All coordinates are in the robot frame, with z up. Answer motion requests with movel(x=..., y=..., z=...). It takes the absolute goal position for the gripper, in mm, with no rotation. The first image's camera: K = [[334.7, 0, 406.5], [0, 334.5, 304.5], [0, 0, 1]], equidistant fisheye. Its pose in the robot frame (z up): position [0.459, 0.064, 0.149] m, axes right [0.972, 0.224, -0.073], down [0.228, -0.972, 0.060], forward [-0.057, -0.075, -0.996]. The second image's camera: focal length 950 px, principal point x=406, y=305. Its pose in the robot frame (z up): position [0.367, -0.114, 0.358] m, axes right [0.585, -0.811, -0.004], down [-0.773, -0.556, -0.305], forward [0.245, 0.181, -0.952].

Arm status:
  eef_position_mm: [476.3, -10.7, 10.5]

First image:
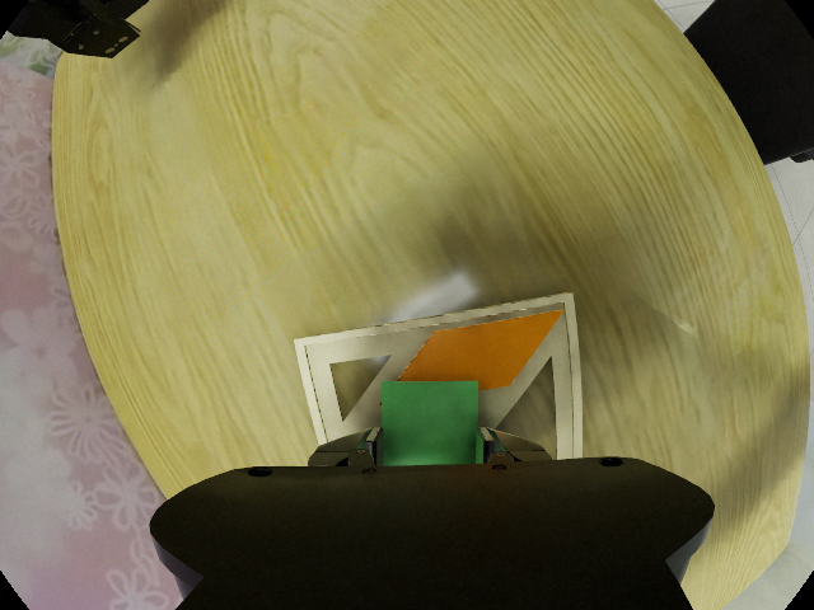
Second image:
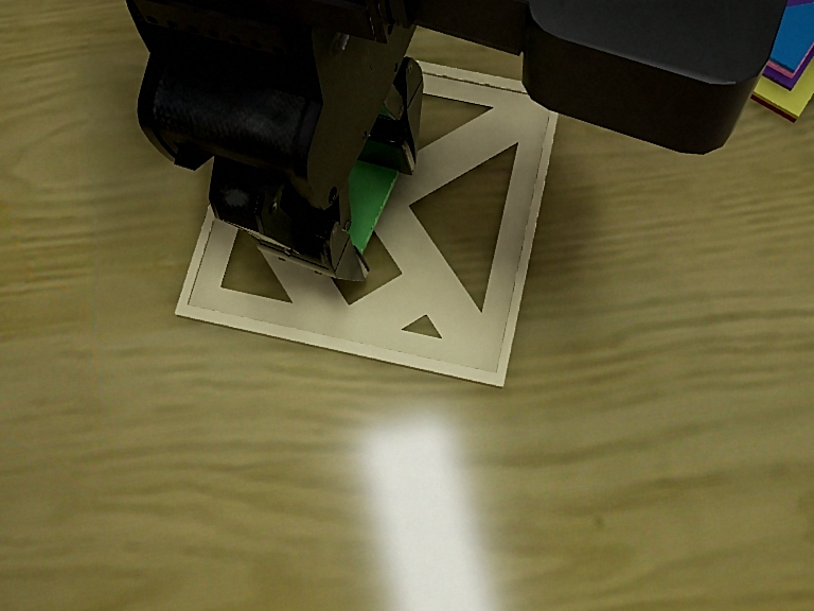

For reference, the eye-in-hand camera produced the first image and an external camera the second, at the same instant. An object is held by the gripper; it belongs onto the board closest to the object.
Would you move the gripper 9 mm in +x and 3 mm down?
movel(x=485.3, y=-10.7, z=7.5)
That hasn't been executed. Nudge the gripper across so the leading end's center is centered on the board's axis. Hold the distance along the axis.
movel(x=491.1, y=-22.3, z=10.5)
